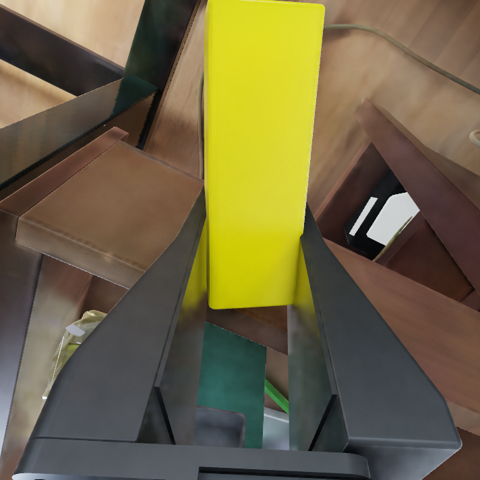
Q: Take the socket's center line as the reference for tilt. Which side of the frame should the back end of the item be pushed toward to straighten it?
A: Right
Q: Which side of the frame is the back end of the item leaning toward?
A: Left
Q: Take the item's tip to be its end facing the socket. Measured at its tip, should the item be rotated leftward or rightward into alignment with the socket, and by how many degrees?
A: Leftward, 6.7°
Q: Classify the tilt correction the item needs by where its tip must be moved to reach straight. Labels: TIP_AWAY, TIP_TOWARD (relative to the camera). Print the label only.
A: TIP_AWAY
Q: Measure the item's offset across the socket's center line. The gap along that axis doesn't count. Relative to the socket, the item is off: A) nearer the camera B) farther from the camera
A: B
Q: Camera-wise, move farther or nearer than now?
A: Nearer
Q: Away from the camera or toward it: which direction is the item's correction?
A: Toward the camera.
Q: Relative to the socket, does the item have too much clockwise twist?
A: No.
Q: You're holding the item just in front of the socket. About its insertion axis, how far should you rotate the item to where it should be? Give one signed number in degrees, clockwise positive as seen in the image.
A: +12.7°
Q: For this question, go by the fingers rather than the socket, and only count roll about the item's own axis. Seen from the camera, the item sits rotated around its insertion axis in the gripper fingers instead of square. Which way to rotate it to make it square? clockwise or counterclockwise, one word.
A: clockwise
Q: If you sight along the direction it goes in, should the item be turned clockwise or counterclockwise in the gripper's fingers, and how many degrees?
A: Clockwise, 9.8 degrees
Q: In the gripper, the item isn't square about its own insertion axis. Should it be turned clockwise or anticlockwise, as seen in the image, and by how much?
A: clockwise, 9.8°
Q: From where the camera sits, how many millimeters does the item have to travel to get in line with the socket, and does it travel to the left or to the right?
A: 3.0 mm, to the left
